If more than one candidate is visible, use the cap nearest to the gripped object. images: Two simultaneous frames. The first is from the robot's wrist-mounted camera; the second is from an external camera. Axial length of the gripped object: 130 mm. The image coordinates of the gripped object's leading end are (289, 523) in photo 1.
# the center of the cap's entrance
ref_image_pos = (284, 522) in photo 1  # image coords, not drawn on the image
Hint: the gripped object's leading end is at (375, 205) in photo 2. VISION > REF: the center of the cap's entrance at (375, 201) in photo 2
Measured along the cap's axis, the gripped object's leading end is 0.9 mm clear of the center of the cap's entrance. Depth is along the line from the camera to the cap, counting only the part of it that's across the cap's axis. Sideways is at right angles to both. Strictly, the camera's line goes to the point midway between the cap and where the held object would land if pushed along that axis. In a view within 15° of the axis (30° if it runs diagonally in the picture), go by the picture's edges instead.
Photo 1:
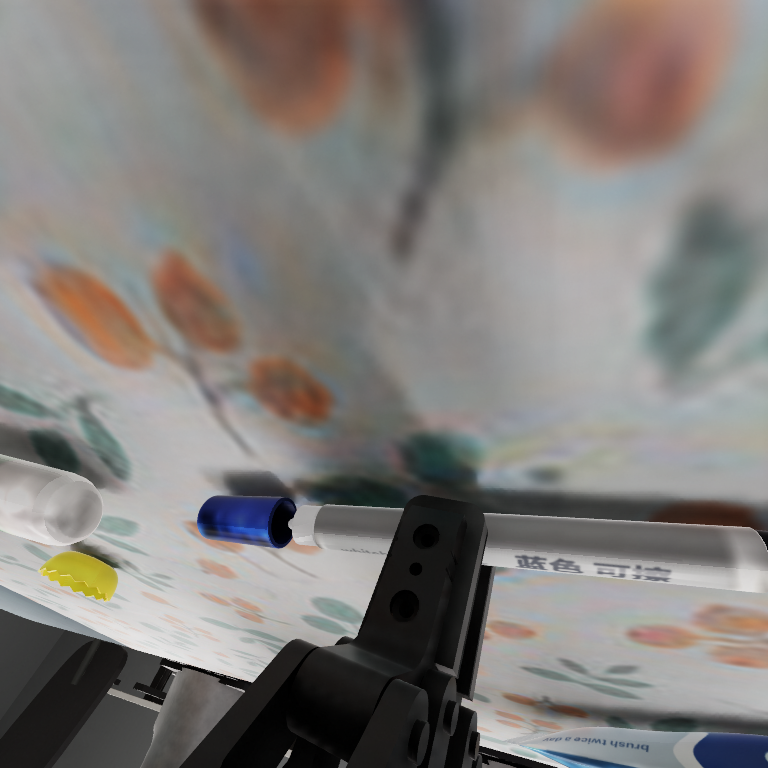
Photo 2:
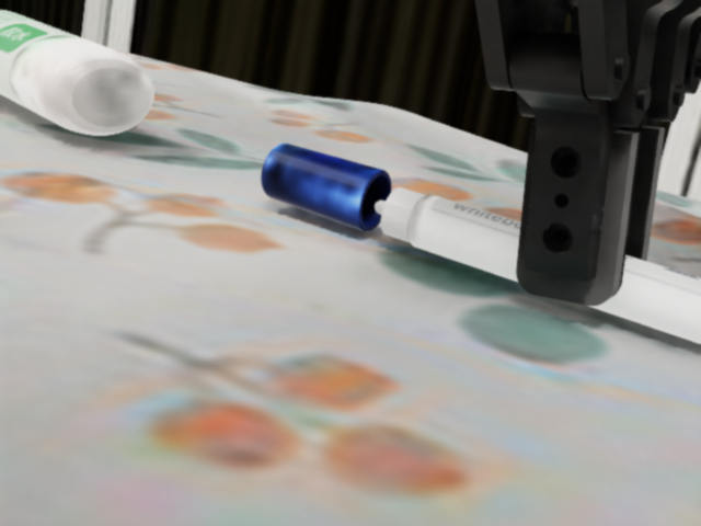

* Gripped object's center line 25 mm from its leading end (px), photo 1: (356, 528)
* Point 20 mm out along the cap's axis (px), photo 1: (337, 526)
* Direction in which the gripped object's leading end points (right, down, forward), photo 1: [-0.93, 0.06, 0.36]
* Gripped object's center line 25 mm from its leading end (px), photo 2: (463, 233)
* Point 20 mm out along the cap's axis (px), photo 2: (445, 223)
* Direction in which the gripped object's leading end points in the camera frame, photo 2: [-0.84, -0.30, 0.45]
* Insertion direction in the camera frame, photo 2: [-0.84, -0.30, 0.45]
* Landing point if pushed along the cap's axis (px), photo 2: (372, 204)
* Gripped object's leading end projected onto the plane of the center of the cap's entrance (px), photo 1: (286, 523)

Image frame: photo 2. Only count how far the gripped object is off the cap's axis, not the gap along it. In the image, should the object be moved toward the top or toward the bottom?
Top

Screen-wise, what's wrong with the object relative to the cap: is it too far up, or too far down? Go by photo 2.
It's too far down on the screen.

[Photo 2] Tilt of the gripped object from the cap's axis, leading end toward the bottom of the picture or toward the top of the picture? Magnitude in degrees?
0.3 degrees up

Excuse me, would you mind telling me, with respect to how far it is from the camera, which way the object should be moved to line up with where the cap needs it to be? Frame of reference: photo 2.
Farther from the camera
